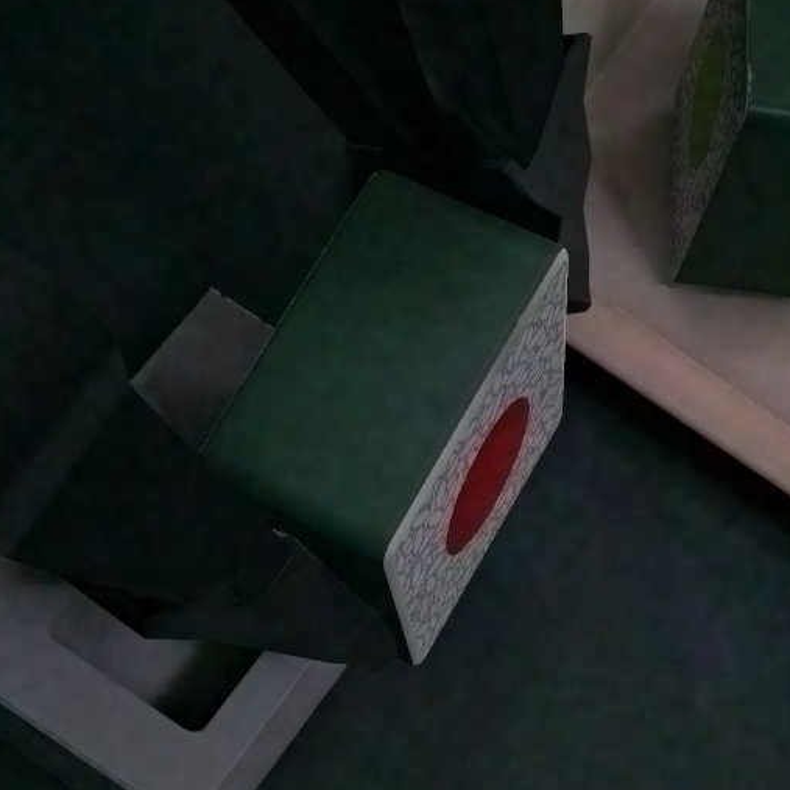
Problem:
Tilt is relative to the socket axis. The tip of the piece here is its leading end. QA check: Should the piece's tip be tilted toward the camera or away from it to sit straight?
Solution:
The tip should be tilted 4° toward the camera.
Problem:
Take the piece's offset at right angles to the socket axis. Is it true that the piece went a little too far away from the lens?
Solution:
Yes
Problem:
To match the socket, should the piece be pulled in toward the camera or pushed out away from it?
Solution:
Pulled in
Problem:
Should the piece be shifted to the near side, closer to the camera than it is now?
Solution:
Yes
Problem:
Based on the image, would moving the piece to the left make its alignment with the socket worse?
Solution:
No
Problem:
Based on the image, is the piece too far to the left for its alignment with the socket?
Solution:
No
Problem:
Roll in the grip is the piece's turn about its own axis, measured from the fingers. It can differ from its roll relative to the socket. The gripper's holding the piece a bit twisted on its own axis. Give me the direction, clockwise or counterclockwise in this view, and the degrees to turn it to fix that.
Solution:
Clockwise, 3°
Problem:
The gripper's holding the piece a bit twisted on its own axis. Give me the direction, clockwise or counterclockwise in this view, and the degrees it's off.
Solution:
Counterclockwise, 3°
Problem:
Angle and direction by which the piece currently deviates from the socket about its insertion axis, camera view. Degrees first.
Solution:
4° counterclockwise
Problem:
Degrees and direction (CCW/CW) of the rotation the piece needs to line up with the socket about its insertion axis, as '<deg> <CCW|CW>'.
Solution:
4 CW
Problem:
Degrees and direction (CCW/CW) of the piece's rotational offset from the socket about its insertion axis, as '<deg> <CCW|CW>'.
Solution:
4 CCW
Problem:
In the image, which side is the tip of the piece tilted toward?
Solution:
Right
